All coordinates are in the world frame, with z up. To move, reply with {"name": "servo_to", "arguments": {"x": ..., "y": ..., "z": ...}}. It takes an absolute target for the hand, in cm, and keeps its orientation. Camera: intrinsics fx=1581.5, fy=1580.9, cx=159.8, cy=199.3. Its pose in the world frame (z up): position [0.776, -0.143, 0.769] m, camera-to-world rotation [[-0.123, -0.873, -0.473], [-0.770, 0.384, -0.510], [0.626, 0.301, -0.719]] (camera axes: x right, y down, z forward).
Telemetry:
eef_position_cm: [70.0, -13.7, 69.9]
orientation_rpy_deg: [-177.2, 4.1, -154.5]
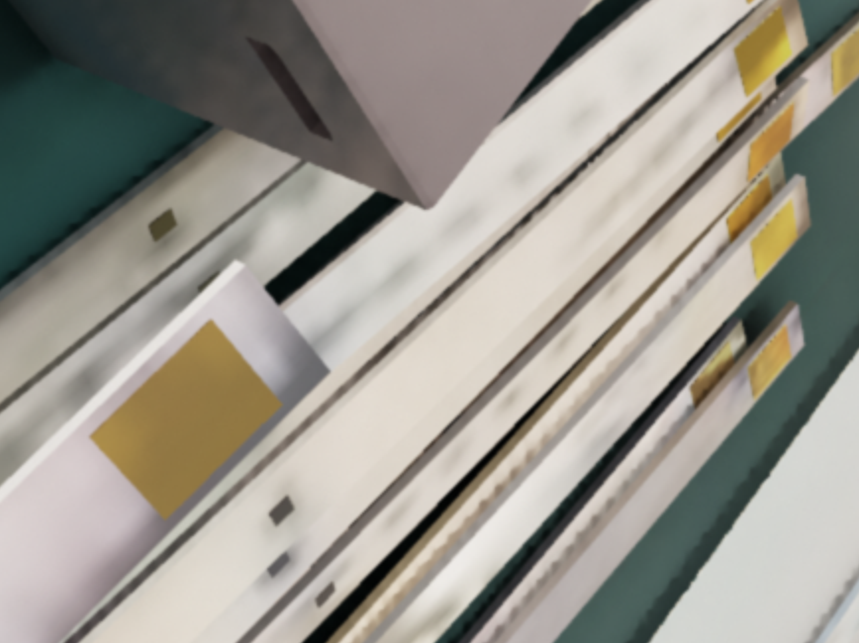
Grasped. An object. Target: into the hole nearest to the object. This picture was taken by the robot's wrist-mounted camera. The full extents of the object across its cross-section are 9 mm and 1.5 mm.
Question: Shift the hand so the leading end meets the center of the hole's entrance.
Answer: {"name": "servo_to", "arguments": {"x": 70.7, "y": -14.9, "z": 68.8}}
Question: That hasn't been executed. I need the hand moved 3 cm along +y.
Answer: {"name": "servo_to", "arguments": {"x": 70.0, "y": -10.7, "z": 69.9}}
